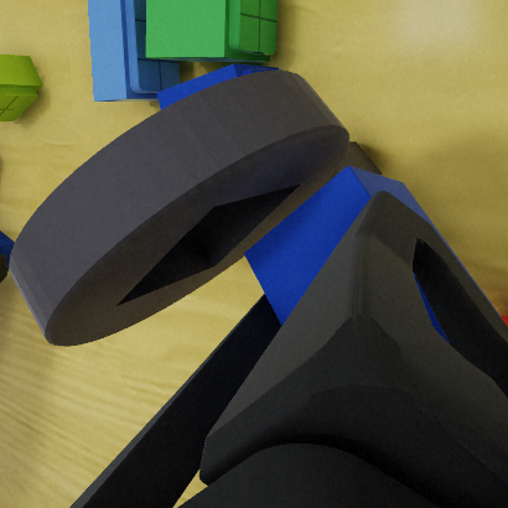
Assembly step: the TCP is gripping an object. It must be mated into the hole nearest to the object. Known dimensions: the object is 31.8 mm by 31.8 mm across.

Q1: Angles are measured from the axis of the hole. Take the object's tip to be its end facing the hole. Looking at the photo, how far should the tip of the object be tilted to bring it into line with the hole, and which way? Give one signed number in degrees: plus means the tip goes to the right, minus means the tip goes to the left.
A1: -5.8°

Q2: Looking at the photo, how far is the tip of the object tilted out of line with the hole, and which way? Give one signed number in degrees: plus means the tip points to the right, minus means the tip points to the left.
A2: 5.8°

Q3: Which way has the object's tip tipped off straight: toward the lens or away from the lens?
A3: Away from the lens, by 9.9°.

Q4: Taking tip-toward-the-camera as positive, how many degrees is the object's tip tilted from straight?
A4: -9.9 degrees

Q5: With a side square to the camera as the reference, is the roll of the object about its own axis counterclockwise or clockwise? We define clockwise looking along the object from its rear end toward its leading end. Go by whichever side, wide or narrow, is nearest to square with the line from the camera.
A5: Counterclockwise

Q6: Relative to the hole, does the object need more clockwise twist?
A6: No.

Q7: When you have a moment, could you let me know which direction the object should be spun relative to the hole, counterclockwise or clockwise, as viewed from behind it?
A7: Counterclockwise
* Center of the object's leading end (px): (327, 215)
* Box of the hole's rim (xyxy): [115, 184, 301, 306]
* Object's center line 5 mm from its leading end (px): (338, 233)
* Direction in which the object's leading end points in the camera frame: [-0.47, -0.75, 0.46]
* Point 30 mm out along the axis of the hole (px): (287, 351)
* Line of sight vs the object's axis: 71.3°
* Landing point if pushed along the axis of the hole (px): (299, 179)
